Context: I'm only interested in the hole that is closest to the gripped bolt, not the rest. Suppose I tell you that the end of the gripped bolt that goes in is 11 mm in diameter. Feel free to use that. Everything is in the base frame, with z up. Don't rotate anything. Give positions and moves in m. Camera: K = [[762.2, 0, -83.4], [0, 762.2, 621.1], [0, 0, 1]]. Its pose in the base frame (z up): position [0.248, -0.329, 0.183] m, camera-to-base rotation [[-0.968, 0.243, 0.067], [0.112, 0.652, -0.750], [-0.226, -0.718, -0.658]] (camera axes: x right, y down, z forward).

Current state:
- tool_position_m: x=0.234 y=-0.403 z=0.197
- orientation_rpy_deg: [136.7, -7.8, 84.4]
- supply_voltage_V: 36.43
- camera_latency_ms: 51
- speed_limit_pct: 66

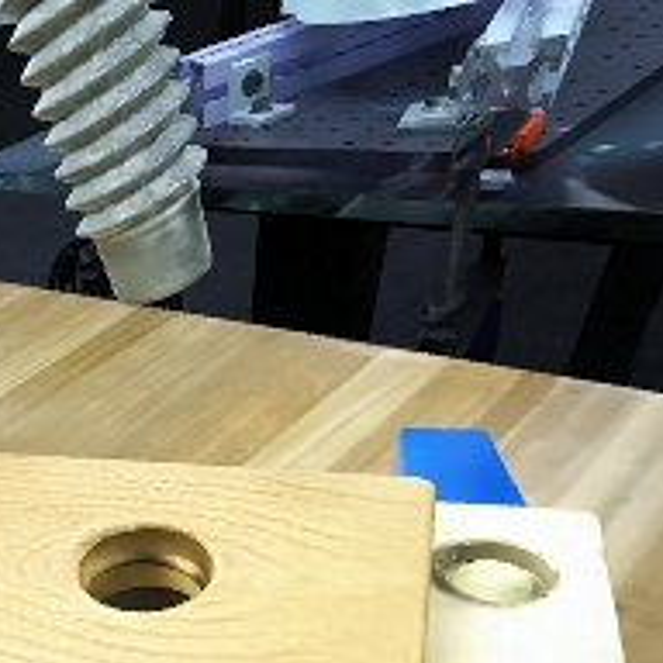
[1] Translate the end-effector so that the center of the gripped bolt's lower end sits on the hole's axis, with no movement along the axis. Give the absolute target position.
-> x=0.239 y=-0.395 z=0.197
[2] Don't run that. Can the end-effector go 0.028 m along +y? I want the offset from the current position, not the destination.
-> x=0.000 y=0.028 z=0.000
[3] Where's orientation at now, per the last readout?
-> [136.7, -7.8, 84.4]
